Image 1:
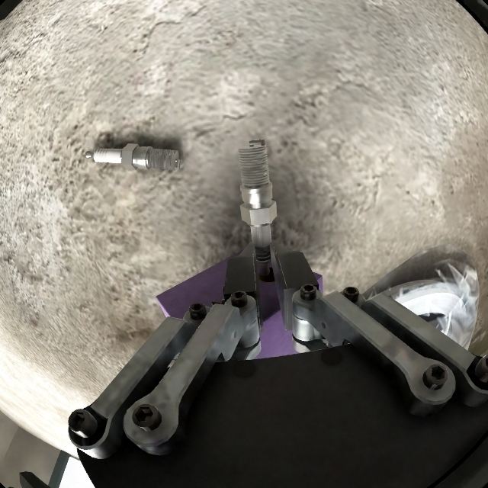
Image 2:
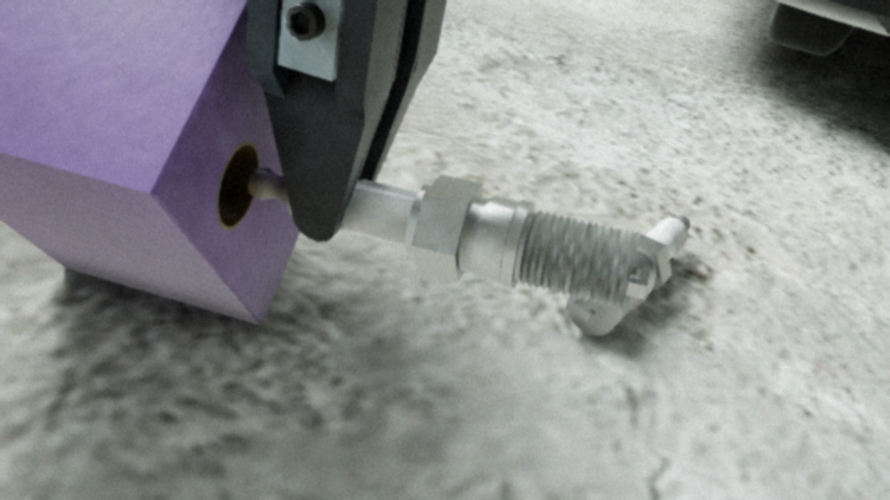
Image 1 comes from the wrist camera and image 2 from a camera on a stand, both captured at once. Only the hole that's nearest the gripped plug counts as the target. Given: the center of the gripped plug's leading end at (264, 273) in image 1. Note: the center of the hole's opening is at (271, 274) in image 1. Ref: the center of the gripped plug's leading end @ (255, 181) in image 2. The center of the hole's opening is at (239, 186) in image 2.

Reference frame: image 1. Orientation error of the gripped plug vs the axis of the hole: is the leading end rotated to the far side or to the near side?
Far side
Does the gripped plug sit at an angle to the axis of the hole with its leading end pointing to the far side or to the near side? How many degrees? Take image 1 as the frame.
Far side, 5.0 degrees
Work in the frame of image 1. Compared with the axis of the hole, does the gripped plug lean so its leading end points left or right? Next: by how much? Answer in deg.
Left, 5.2 degrees
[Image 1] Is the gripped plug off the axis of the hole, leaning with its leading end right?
No
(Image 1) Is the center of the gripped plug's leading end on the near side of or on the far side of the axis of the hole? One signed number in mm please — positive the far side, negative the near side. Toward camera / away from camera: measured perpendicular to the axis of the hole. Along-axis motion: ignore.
+0.5
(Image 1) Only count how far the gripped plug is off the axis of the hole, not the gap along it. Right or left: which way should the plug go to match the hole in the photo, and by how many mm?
Right, 4.0 mm
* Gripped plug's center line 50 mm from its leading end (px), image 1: (256, 192)
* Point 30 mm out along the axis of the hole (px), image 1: (262, 228)
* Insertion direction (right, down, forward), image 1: [0.21, 0.89, 0.41]
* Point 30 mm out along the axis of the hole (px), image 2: (389, 227)
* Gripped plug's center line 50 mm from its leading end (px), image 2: (502, 240)
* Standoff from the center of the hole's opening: 1.4 mm
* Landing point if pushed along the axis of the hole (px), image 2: (248, 179)
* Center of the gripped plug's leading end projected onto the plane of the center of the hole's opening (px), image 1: (265, 275)
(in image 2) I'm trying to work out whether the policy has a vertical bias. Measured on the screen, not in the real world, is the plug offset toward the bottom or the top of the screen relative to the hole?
Top
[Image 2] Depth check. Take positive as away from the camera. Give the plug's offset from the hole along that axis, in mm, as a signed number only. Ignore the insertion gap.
+3.7
